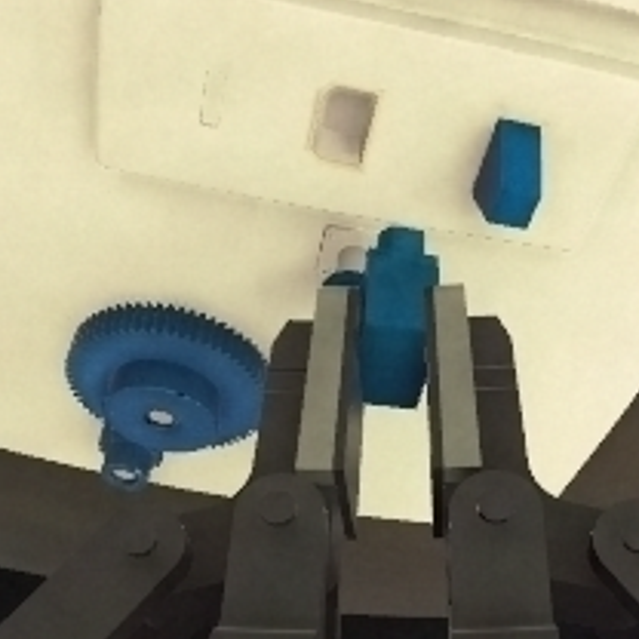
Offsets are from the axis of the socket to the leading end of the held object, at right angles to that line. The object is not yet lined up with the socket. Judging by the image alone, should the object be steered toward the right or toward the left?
Toward the left
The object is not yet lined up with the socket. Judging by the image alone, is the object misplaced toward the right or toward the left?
Toward the right
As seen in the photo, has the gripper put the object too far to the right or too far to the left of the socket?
It has put it too far to the right.
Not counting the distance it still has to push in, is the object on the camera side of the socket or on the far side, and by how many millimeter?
On the far side, 4.8 mm.
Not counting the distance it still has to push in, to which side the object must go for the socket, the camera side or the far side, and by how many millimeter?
To the camera side, 4.8 mm.
